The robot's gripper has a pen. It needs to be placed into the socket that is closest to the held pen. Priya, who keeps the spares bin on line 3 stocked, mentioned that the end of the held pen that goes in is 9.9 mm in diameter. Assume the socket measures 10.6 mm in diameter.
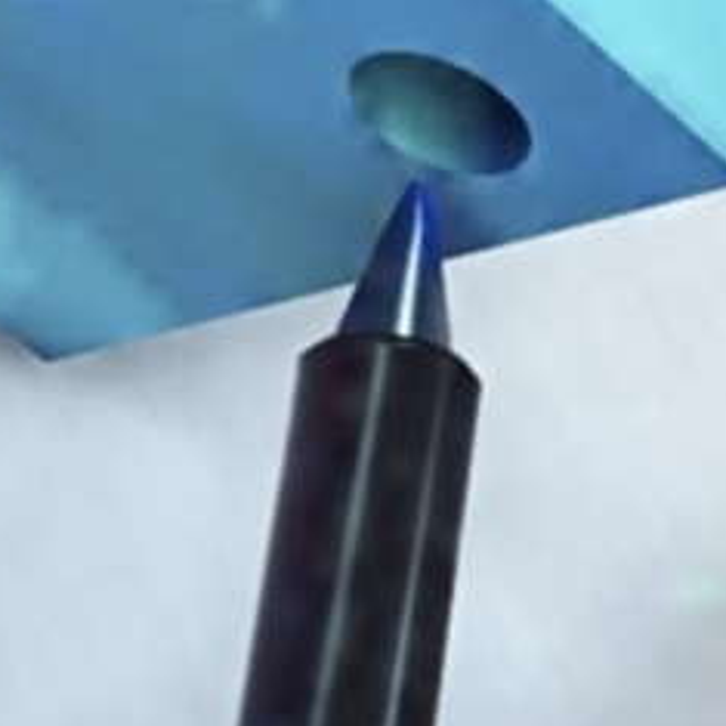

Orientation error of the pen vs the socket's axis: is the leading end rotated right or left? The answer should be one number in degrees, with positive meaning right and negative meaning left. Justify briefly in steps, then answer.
Leading end at (418, 184)
20 mm back along its center line: (362, 548)
If it were straight, that would be at (273, 502)
The difference has a component of 102.0 px right
At about 19.6 px/mm, that's 102.0 / 19.6 = 5.2 mm
Its back end leans asin(5.2 / 20) = 15° that way, so its leading end points left
So: -15
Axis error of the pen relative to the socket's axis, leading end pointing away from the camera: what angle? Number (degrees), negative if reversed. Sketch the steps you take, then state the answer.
If it were straight, the pen would be seen about 61° from end-on
It's seen about 70° from end-on
Its back end leans 70 - 61 = 9° farther from the camera, so its leading end points closer to the camera
So: -9
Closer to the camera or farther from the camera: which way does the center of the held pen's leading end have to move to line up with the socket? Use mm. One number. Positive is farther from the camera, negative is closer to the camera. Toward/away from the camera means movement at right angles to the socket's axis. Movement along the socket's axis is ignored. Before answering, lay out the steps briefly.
Leading end at (418, 184), socket at (438, 114)
Gap along the axis ≈ 1.8 mm
Pushed straight in, it lands at (430, 157)
Its miss has a component of 43.1 px farther from the camera
Scale that way ≈ 9.27 px/mm
Offset = 43.1 / 9.27 = 4.6 mm
So: -4.6
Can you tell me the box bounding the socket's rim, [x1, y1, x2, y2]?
[347, 51, 530, 174]
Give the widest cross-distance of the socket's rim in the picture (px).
197 px
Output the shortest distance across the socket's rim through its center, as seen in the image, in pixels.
100 px
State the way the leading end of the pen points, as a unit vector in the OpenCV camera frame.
[0.12, -0.86, 0.49]
